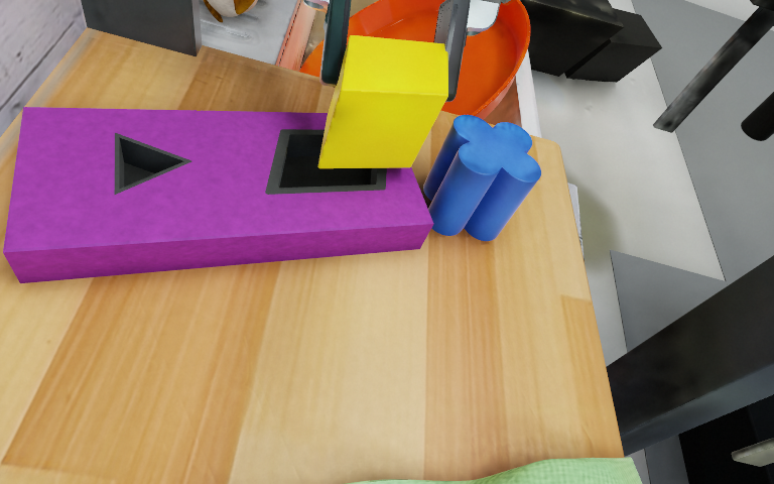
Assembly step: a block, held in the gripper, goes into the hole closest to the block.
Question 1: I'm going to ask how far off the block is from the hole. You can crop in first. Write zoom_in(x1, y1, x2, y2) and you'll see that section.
zoom_in(220, 0, 480, 260)
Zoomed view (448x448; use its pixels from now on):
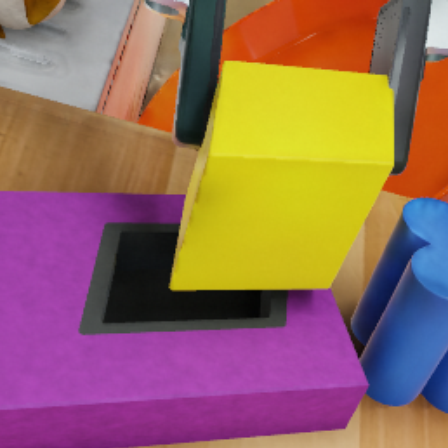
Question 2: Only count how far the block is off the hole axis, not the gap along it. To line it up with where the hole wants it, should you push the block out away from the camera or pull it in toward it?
Pull in
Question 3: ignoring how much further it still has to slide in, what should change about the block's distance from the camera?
make it closer
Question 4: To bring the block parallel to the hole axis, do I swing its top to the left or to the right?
Left
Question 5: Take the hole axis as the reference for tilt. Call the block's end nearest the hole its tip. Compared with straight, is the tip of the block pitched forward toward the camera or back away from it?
The tip is pitched back away from the camera.
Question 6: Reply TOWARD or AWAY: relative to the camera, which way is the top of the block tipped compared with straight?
TOWARD
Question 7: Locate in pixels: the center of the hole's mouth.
(194,274)
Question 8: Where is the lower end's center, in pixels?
(256,245)
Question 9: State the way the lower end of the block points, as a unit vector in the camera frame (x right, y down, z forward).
[-0.29, 0.52, 0.80]
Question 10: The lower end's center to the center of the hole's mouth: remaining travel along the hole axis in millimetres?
8.4 mm
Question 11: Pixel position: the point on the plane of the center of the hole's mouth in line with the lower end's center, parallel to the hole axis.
(248,270)
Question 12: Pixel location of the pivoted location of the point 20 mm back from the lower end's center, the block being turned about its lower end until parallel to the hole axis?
(277,179)
